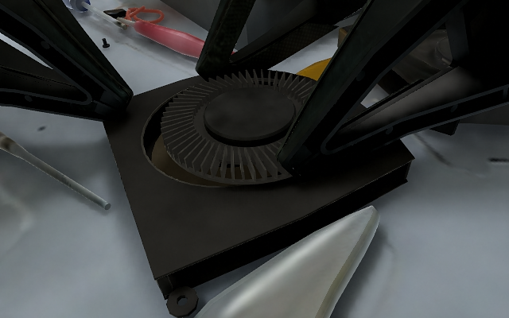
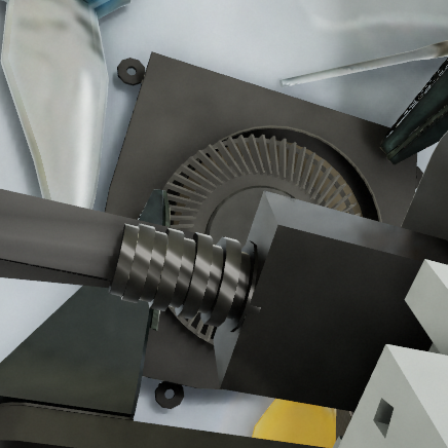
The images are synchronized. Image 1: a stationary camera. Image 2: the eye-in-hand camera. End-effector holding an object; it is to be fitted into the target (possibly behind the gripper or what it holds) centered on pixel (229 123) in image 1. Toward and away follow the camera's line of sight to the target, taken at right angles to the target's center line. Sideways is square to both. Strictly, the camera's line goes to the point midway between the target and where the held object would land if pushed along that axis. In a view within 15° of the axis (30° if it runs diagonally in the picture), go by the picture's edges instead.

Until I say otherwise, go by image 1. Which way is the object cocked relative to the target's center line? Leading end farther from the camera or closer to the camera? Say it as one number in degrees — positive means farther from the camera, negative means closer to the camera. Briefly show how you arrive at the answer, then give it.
If it were straight, the object would be seen about 53° from end-on
It's seen about 54° from end-on
Its rear end leans 54 - 53 = 1° farther from the camera, so its leading end points closer to the camera
Final answer: -1
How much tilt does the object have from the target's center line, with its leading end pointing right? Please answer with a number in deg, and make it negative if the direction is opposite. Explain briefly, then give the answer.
Leading end at (250, 122)
10 mm back along its center line: (248, 97)
If it were straight, that would be at (248, 98)
The difference has a component of 0.4 px right
At about 3.09 px/mm, that's 0.4 / 3.09 = 0.1 mm
Its rear end leans asin(0.1 / 10) = 1° that way, so its leading end points left
Final answer: -1
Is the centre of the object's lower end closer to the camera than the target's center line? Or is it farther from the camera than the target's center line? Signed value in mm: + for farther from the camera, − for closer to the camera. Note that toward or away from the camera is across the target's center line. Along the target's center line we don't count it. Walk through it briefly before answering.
Image 1: leading end at (250, 122), target at (229, 123)
Image 2: leading end at (259, 245), target at (282, 233)
Let g be the gap along the axis, d the offset away from image 1's camera, and s the offset to the right in image 1
s ≈ 7.3 mm
In image 1 it looks -0.8 mm out along the axis: 0.8 g + 0.6 d - 0.02 s = -0.8
In image 2 it looks -0.3 mm across the axis (down is positive): 0.89 d + 0.45 s = -0.3
Solving: g = 2.2 mm, d = -4.0 mm
Final answer: -4.0
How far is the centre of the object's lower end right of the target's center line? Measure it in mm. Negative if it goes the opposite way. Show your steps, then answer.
Leading end at (250, 122), target at (229, 123)
Gap along the axis ≈ 2.2 mm
Pushed straight in, it lands at (250, 128)
Its miss has a component of 20.9 px right
Scale that way ≈ 2.86 px/mm
Offset = 20.9 / 2.86 = 7.3 mm
Final answer: +7.3
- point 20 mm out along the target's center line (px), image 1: (222, 72)
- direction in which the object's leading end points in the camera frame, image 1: [0.05, 0.75, 0.66]
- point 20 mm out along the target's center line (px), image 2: (305, 220)
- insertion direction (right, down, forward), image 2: [-0.30, 0.12, 0.95]
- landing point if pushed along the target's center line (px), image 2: (257, 246)
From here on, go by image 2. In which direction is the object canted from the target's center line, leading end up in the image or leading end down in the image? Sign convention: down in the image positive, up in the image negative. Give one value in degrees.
-2
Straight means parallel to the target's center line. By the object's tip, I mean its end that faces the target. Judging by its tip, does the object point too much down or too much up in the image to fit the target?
up
